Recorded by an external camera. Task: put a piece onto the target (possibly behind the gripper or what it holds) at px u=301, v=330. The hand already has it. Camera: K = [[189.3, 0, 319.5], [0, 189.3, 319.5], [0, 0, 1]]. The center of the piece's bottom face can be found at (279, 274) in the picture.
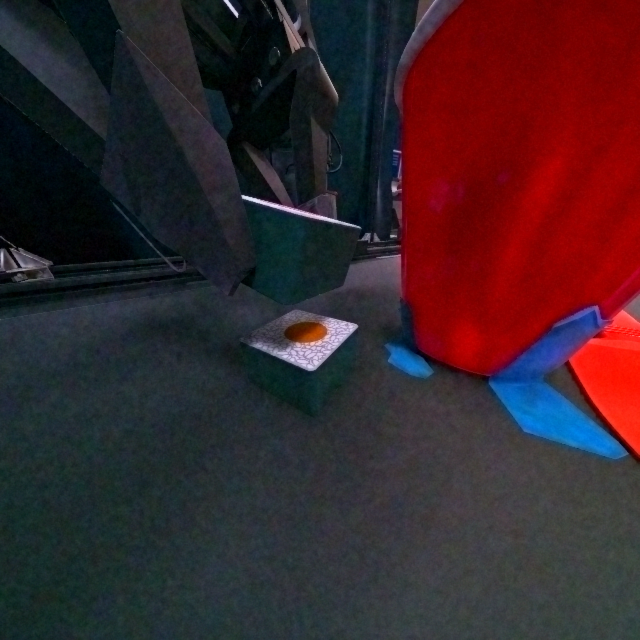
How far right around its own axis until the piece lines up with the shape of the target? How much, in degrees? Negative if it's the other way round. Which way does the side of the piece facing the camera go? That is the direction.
-3
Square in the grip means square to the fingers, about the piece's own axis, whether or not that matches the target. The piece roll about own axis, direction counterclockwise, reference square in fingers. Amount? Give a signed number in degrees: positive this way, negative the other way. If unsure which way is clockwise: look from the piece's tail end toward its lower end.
-1
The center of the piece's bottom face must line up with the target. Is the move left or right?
Right
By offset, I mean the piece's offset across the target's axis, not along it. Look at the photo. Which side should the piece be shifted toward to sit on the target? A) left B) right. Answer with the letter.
B
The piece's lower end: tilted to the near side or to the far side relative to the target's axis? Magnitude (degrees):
Far side, 6 degrees
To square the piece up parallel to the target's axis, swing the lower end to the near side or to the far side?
Near side
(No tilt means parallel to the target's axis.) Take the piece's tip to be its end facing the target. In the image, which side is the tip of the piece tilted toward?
Left
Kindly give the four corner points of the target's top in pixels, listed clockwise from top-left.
(235, 338), (295, 308), (360, 323), (312, 371)
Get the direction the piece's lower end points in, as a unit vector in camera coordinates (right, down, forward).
[-0.25, 0.85, 0.46]
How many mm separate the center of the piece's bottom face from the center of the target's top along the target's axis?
24 mm
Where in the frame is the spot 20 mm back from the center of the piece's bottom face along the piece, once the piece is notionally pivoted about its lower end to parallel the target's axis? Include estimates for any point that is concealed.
(272, 210)
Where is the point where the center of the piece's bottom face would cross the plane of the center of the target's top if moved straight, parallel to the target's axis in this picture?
(286, 333)
